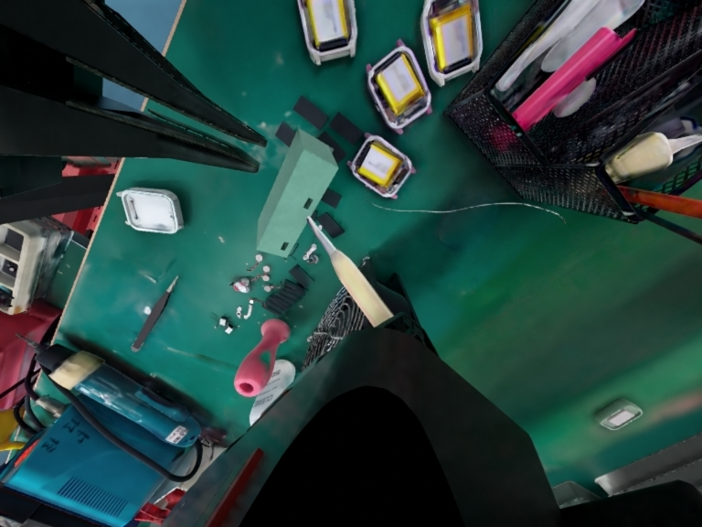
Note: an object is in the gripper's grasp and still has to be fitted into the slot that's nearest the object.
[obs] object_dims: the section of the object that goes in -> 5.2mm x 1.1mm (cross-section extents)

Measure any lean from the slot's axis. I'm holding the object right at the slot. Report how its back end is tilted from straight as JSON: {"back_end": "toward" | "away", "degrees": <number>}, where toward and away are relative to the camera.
{"back_end": "away", "degrees": 12}
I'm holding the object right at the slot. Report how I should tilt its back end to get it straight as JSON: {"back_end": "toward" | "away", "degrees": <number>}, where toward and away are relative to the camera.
{"back_end": "toward", "degrees": 12}
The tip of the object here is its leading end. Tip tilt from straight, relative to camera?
12° toward the camera.
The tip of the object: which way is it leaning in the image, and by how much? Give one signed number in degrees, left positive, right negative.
19°
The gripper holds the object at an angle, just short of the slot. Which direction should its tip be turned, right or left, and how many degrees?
Right, 19 degrees
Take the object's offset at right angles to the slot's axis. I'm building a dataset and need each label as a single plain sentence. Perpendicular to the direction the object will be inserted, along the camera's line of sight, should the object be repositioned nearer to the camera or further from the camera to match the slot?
It should be repositioned nearer to the camera.
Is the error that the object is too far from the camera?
Yes
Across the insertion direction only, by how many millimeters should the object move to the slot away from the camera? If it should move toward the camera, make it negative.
-6.4 mm
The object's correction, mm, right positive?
1.8 mm
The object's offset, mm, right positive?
-1.8 mm
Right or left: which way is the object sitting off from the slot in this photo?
left
